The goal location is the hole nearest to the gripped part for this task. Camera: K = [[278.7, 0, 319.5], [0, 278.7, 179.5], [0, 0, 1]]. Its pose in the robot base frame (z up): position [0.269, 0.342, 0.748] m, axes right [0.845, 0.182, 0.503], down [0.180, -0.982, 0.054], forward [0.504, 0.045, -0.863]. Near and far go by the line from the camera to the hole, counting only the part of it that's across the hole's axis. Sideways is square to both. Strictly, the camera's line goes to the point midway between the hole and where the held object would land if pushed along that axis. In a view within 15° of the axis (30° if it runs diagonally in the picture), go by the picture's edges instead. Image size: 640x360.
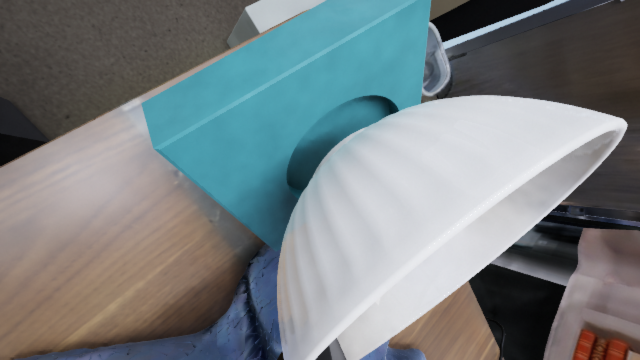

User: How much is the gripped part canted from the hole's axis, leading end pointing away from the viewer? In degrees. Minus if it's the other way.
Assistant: 1
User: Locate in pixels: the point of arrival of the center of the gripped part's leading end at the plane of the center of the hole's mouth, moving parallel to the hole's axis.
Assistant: (336, 147)
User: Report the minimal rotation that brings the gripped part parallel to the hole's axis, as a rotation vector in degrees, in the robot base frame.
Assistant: [1, 0, 0]
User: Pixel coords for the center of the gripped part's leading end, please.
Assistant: (356, 171)
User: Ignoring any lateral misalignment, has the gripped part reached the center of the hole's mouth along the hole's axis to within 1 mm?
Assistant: No
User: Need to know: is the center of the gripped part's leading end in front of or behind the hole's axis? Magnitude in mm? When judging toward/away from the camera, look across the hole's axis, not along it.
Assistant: 13.7 mm in front
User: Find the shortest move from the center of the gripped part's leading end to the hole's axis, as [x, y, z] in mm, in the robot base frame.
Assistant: [12.3, -2.1, -5.8]
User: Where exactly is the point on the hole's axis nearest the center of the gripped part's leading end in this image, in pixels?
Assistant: (366, 178)
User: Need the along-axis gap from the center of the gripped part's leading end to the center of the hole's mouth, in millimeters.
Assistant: 20.4
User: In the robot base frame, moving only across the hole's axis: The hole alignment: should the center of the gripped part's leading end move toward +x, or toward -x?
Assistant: +x
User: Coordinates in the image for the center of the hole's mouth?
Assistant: (347, 155)
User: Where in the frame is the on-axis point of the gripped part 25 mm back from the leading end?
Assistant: (387, 204)
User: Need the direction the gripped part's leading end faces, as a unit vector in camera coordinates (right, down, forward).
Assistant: [-0.50, -0.66, 0.56]
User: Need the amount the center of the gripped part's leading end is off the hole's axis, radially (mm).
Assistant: 13.8
